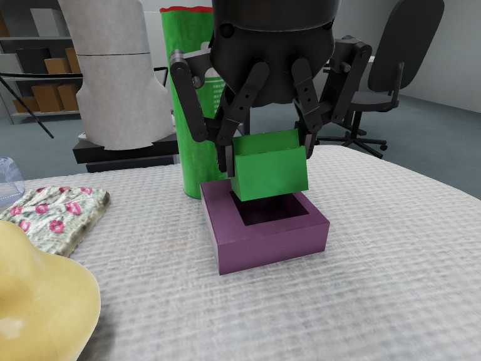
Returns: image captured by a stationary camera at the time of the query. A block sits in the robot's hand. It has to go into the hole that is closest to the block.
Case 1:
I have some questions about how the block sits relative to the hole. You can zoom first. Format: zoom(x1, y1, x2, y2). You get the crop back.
zoom(160, 90, 330, 260)
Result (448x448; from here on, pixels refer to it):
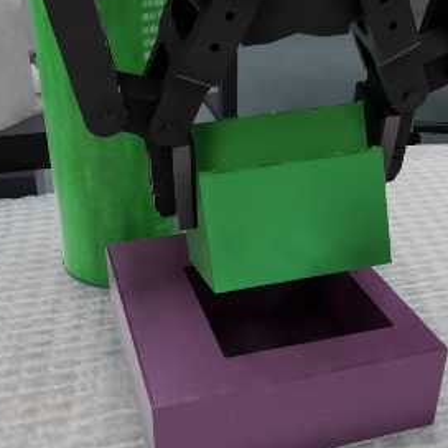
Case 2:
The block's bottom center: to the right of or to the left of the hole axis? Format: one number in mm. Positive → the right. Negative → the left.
-0.6
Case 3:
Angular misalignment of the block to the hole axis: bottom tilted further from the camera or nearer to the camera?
nearer
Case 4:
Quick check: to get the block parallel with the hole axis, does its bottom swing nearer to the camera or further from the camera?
further
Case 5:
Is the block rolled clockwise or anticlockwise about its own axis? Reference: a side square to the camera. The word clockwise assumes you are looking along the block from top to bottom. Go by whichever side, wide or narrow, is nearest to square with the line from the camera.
anticlockwise
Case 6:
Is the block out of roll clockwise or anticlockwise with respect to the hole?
clockwise
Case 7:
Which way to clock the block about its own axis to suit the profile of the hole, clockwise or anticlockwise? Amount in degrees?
anticlockwise, 5 degrees
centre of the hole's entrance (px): (281, 294)
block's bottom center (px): (281, 261)
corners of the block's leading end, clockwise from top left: (189, 260), (332, 236), (392, 262), (214, 293)
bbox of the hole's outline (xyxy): [182, 245, 394, 358]
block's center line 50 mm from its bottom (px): (265, 124)
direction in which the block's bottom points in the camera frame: [0.13, 0.98, 0.17]
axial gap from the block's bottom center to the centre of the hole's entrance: 14.4 mm
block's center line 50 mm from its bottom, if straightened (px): (287, 131)
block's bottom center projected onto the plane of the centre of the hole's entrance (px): (279, 294)
